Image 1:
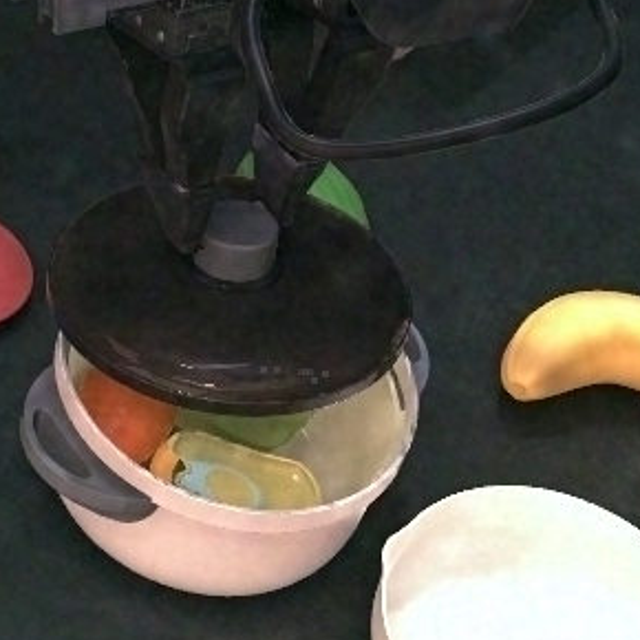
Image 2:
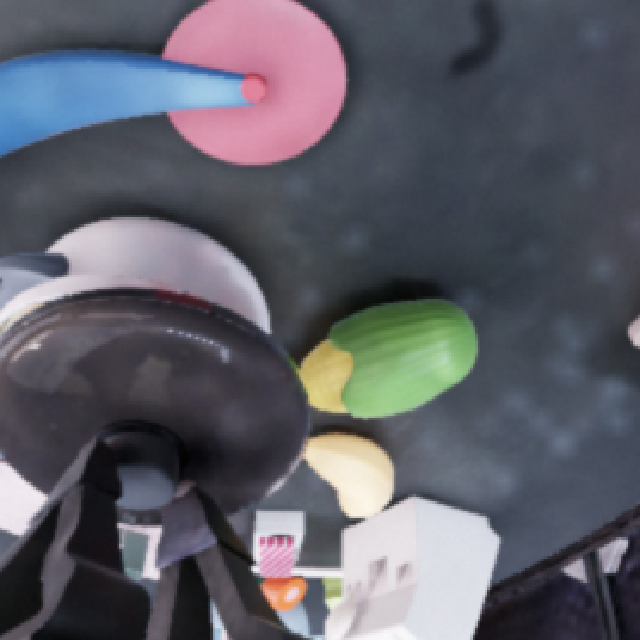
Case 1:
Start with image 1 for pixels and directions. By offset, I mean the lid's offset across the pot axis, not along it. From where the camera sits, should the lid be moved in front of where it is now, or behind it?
in front

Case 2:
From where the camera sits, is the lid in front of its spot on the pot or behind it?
behind

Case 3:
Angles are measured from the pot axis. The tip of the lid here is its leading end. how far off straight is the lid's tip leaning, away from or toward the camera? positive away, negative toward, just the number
-6°

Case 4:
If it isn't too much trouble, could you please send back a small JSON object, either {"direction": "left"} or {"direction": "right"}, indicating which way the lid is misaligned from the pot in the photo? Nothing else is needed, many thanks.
{"direction": "left"}

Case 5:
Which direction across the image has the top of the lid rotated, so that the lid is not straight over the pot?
Left

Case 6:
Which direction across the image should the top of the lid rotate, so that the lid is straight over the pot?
Right
